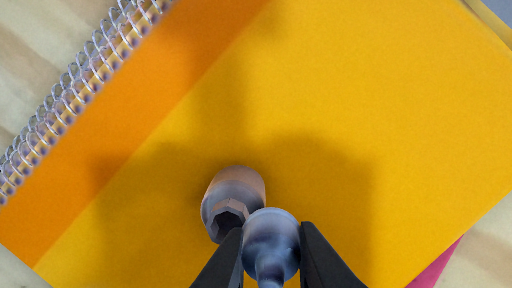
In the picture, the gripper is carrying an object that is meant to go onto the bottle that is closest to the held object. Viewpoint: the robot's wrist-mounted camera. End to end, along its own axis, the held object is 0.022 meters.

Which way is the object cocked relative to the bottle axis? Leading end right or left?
Left
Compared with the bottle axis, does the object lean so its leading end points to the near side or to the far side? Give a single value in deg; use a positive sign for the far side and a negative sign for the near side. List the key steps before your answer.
If it were straight, the object would be seen about 22° from end-on
It's seen about 33° from end-on
Its tail end leans 33 - 22 = 11° to the far side, so its leading end points to the near side
Final answer: -11
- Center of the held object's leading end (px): [272, 232]
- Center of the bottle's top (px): [227, 226]
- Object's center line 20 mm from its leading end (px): [271, 280]
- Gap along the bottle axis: 3.4 mm
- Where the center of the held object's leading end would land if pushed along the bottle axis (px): [272, 228]
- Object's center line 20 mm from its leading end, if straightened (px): [271, 265]
